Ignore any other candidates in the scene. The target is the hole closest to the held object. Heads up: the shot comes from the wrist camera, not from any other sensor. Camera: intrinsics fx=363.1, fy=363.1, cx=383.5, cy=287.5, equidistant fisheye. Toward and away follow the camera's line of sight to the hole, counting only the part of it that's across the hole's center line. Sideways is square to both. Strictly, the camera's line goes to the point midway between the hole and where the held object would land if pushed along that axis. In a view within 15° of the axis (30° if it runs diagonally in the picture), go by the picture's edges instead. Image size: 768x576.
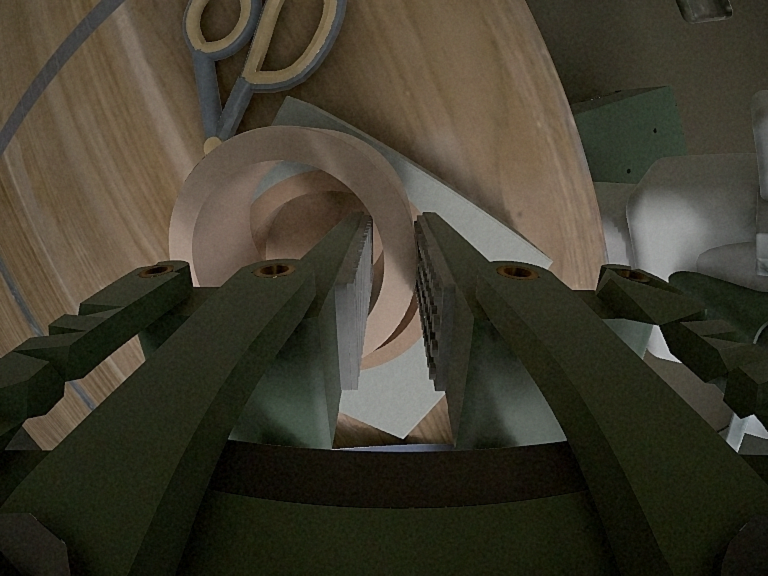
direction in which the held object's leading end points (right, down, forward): [0.03, -0.40, 0.92]
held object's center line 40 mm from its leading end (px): (290, 253)
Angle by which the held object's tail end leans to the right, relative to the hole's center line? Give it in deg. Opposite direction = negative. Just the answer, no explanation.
-1
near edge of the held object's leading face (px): (362, 140)
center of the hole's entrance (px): (331, 282)
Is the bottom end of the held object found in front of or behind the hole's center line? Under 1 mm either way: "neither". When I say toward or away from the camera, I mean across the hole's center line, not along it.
in front
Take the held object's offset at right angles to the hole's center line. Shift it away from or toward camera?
Away
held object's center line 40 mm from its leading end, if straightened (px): (291, 254)
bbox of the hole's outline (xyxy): [246, 190, 423, 357]
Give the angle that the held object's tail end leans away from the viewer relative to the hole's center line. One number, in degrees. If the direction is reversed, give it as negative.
0
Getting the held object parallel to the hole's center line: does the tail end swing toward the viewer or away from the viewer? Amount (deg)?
0°
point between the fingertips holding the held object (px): (393, 247)
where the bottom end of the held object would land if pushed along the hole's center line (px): (316, 223)
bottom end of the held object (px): (316, 224)
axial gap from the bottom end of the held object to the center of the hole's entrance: 2 mm
